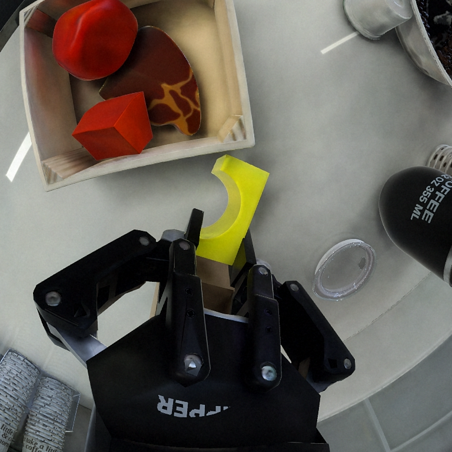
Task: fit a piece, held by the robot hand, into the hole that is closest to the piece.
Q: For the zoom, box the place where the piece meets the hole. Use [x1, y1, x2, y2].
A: [110, 150, 390, 430]
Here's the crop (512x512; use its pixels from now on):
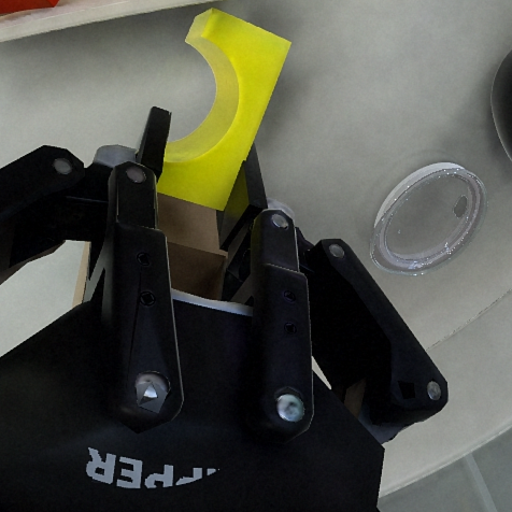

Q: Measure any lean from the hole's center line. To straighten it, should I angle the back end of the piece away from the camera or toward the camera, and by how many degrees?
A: Toward the camera, 17 degrees

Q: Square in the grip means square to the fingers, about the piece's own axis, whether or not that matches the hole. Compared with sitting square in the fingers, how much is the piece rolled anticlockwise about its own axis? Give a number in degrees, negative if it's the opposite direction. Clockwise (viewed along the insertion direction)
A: 2

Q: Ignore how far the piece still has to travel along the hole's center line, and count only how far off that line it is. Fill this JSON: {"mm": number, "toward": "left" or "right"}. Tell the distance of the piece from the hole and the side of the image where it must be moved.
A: {"mm": 17.4, "toward": "right"}

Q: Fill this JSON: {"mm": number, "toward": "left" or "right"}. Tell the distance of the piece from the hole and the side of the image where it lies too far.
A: {"mm": 17.4, "toward": "left"}

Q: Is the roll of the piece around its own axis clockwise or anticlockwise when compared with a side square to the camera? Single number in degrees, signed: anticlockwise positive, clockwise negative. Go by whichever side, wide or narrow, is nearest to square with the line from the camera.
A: 14

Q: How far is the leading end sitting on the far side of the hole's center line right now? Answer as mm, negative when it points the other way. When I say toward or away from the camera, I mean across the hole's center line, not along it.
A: 16.0
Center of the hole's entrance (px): (192, 277)
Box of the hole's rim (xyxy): [150, 239, 231, 318]
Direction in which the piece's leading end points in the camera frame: [-0.37, 0.93, 0.08]
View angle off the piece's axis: 78 degrees
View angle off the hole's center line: 50 degrees
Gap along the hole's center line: 22.3 mm
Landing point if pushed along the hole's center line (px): (160, 233)
